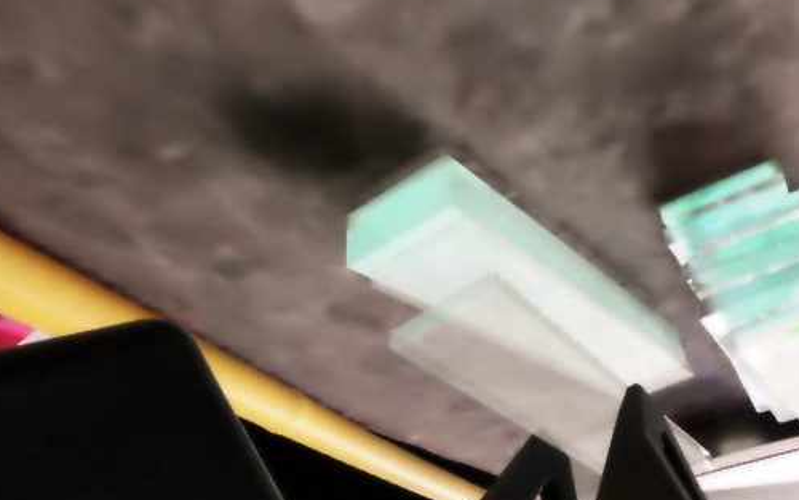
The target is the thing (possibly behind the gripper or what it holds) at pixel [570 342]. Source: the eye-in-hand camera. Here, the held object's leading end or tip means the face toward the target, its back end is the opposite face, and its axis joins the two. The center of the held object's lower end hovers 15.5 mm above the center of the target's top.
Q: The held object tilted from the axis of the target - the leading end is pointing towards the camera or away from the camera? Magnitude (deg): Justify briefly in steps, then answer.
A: If it were straight, the held object would be seen about 71° from end-on
It's seen about 59° from end-on
Its back end leans 71 - 59 = 12° towards the camera, so its leading end points away from the camera
Final answer: 12° away
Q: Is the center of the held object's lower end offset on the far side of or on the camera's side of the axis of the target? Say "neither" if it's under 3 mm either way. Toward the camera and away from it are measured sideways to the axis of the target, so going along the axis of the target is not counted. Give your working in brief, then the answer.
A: Leading end at (583, 405), target at (570, 342)
Gap along the axis ≈ 15.5 mm
Pushed straight on, it lands at (573, 354)
Its miss has a component of 12.8 px away from the camera
Scale that way ≈ 1.46 px/mm
Offset = 12.8 / 1.46 = 8.8 mm
Final answer: far side
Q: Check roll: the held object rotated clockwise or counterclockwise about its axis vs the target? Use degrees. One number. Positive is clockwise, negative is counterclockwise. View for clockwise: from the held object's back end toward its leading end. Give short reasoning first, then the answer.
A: Across its leading end, its midline runs from (540, 425) to (628, 383)
Matched to the target, that would run from (541, 425) to (627, 383)
So it's rolled about 1° clockwise
Final answer: 1
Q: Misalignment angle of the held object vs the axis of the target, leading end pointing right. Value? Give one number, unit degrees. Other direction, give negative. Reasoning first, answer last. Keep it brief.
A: Leading end at (583, 405)
10 mm back along its center line: (589, 437)
If it were straight, that would be at (589, 440)
The difference has a component of 0.2 px left
At about 3.71 px/mm, that's 0.2 / 3.71 = 0.1 mm
Its back end leans asin(0.1 / 10) = 1° that way, so its leading end points right
Final answer: 1
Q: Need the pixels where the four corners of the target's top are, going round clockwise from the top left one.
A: (367, 287), (471, 229), (696, 376), (624, 403)
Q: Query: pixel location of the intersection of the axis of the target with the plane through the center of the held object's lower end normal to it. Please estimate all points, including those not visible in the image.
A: (580, 394)
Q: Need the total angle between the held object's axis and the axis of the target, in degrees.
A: 12
